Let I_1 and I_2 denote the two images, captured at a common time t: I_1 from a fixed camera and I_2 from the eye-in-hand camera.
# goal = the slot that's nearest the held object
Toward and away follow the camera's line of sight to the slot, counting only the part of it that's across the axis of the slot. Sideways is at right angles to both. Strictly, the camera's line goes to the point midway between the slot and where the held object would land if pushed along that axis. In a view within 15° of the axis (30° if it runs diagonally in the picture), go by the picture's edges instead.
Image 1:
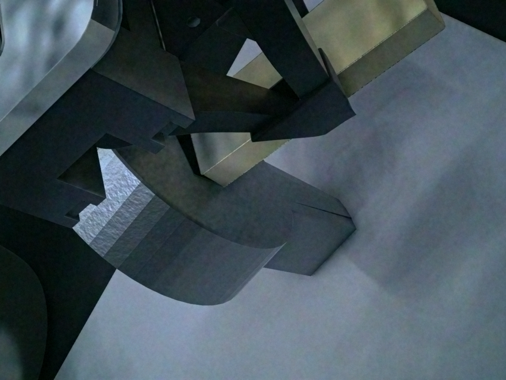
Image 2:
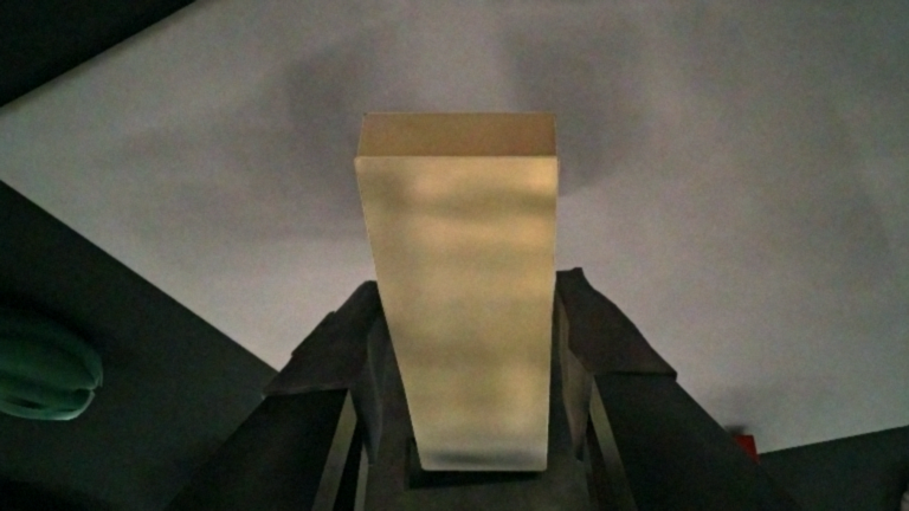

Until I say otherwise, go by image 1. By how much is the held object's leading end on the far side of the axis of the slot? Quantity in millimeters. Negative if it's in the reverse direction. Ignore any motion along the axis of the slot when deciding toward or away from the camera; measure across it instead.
-2.5
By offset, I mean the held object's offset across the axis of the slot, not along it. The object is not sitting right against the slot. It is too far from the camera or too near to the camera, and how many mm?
Too near to the camera, by 2.5 mm.
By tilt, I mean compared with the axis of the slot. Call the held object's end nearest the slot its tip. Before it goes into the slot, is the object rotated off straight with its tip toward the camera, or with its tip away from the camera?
It's rotated with its tip away from the camera.
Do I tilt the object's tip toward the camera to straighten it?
Yes.
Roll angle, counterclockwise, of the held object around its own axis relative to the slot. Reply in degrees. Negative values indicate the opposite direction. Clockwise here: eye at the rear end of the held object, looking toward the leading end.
-1
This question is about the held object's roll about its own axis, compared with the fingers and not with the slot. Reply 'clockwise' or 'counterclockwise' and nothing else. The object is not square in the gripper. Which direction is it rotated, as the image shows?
clockwise
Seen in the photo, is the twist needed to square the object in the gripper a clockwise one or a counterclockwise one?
It's a counterclockwise twist.
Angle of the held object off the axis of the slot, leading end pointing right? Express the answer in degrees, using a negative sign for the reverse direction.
-11
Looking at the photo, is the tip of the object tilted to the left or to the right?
To the left.
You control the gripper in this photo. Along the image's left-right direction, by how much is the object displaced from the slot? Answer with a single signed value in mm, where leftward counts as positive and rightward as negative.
-2.2 mm
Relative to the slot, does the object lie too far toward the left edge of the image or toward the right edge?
It lies too far toward the right edge.
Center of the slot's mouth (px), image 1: (194, 150)
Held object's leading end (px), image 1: (203, 151)
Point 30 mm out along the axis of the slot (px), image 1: (256, 76)
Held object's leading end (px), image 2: (484, 449)
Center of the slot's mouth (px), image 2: (471, 457)
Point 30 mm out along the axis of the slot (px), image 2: (436, 388)
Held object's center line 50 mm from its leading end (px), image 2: (471, 279)
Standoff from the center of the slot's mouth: 2.8 mm
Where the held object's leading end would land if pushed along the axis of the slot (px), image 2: (487, 455)
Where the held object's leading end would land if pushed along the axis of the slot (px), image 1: (198, 157)
